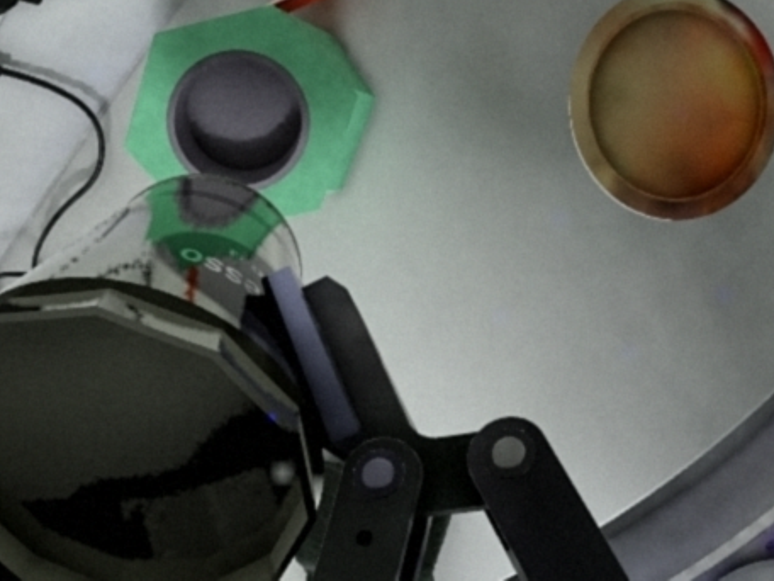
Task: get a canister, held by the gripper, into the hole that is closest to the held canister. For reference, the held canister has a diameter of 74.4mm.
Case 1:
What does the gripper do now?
Tilt the canister's rear end 3° to the left and 6° toward the bottom of the picture, pivoting on its leading end. Move the canister 4.3 mm to the left and 34.0 mm toward the top of the picture. Then push it straight in.
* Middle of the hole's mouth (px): (237, 122)
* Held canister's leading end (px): (201, 271)
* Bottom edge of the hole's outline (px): (237, 185)
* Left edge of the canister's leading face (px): (105, 265)
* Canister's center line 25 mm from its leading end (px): (191, 293)
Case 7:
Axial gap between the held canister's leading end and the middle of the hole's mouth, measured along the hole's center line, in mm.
Unclear when looking along the axis: probably 124 to 160 mm. A side view would settle it.
